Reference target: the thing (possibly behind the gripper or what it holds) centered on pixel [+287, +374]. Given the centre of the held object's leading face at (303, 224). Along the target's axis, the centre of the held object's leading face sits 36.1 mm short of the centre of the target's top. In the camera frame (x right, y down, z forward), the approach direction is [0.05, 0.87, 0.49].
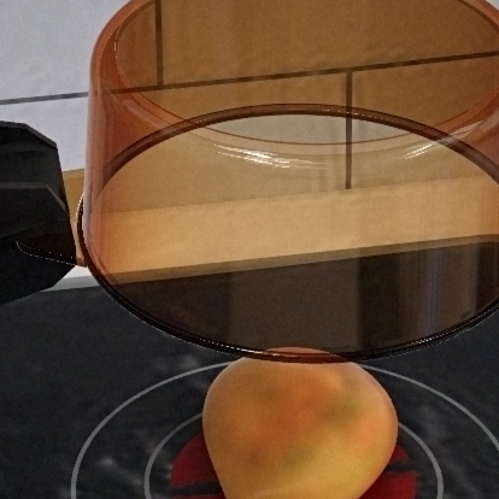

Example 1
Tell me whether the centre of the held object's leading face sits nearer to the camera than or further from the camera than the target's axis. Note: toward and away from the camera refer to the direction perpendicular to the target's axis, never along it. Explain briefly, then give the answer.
Lower end at (303, 224), target at (287, 374)
Gap along the axis ≈ 36.1 mm
Pushed straight on, it lands at (304, 384)
Its miss has a component of 9.7 px nearer to the camera
Scale that way ≈ 2.84 px/mm
Offset = 9.7 / 2.84 = 3.4 mm
Answer: Nearer

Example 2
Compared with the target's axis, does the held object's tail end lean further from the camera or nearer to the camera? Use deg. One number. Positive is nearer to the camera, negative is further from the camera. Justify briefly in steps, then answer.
If it were straight, the held object would be seen about 61° from end-on
It's seen about 56° from end-on
Its tail end leans 61 - 56 = 5° nearer to the camera, so its lower end points further from the camera
Answer: +5

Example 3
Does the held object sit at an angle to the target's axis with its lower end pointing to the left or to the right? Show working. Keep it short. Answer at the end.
Lower end at (303, 224)
30 mm back along its center line: (308, 84)
If it were straight, that would be at (303, 78)
The difference has a component of 5.3 px to the right
At about 5.63 px/mm, that's 5.3 / 5.63 = 0.9 mm
Its tail end leans asin(0.9 / 30) = 2° that way, so its lower end points to the left
Answer: Left
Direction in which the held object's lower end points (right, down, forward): [0.03, 0.83, 0.56]
